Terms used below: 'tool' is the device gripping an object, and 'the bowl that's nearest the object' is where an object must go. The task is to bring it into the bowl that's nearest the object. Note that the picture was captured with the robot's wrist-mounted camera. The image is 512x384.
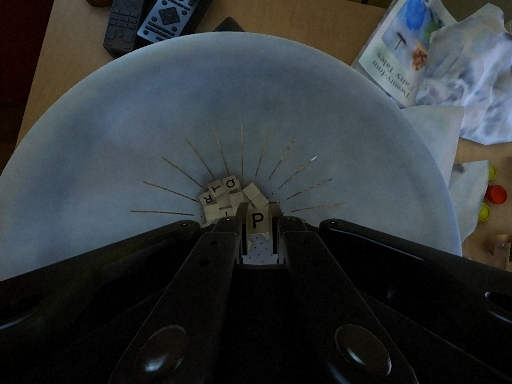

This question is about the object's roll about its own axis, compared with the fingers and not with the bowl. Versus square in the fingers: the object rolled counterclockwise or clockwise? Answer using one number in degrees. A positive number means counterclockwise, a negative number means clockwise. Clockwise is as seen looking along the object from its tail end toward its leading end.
8

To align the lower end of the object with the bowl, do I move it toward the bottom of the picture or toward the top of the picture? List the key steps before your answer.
Leading end at [258, 221], bowl at [244, 230]
Gap along the axis ≈ 29.9 mm
Pushed straight in, it lands at [255, 218]
Its miss has a component of 11.4 px toward the top of the picture
Scale that way ≈ 1.06 px/mm
Offset = 11.4 / 1.06 = 10.8 mm
So: down

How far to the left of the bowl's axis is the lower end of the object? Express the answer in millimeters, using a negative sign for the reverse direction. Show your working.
Leading end at [258, 221], bowl at [244, 230]
Gap along the axis ≈ 29.9 mm
Pushed straight in, it lands at [255, 218]
Its miss has a component of 10.7 px right
Scale that way ≈ 1.04 px/mm
Offset = 10.7 / 1.04 = 10.3 mm
So: -10.3
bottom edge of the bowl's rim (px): [243, 352]
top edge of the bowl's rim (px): [245, 123]
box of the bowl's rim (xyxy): [127, 124, 348, 349]
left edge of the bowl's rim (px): [125, 231]
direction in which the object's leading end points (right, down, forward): [0.02, 0.34, 0.94]
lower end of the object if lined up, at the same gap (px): [245, 235]
